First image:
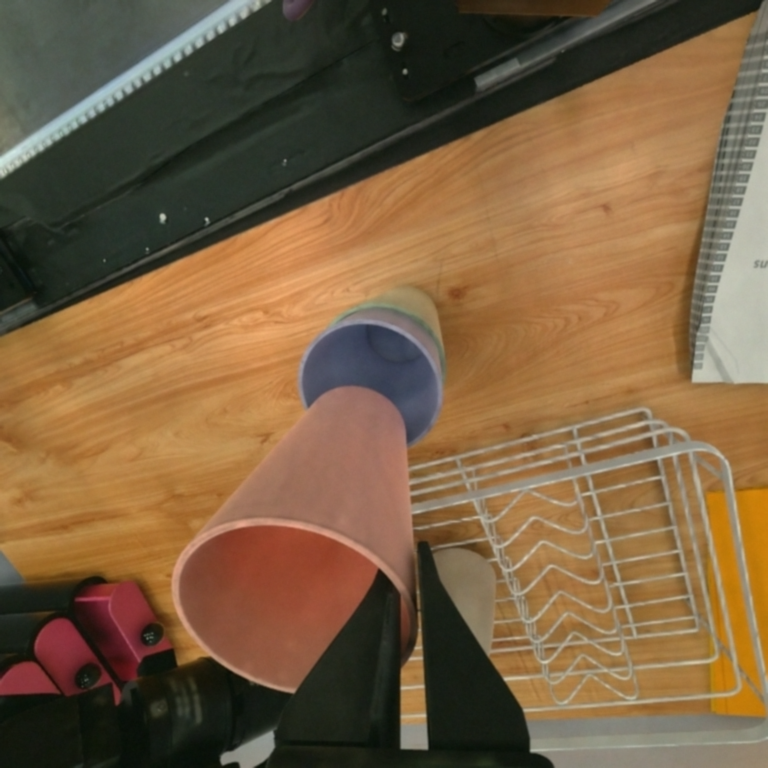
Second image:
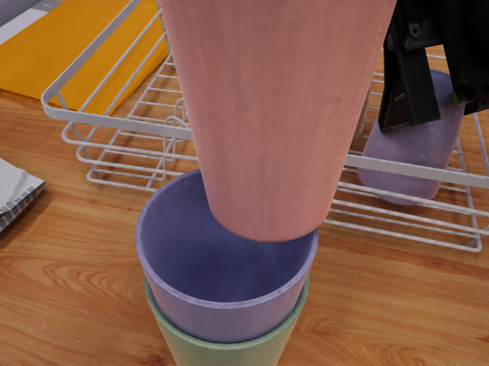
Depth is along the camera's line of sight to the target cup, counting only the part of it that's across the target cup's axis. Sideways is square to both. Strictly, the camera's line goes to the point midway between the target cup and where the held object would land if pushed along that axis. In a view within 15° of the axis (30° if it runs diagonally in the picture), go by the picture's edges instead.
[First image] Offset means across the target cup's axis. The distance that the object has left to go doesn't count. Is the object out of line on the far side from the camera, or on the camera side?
On the far side from the camera, 25.8 mm.

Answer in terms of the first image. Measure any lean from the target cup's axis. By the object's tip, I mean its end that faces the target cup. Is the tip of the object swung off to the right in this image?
No.

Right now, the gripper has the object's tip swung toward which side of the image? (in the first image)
Left
